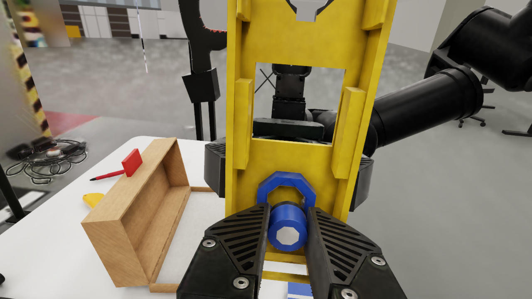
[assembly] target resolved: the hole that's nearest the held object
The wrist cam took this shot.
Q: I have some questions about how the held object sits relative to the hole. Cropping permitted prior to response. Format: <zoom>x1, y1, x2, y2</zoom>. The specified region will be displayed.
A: <zoom>250, 160, 350, 260</zoom>
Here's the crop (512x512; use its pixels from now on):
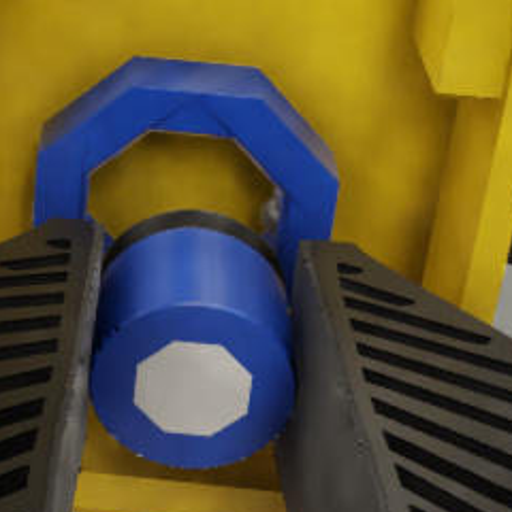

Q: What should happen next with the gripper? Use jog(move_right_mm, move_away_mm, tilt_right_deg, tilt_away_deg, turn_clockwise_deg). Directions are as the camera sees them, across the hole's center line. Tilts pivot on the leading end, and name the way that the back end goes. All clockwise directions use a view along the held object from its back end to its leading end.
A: jog(-1.0, -4.7, 0, 0, 0)
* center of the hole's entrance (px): (180, 223)
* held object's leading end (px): (190, 277)
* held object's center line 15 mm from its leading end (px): (191, 360)
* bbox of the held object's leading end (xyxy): [102, 202, 278, 348]
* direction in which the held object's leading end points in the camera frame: [0.06, -0.37, 0.93]
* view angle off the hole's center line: 33.6 deg
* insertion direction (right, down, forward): [0.06, -0.37, 0.93]
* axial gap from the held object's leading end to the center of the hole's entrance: 4.4 mm
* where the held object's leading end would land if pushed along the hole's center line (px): (189, 255)
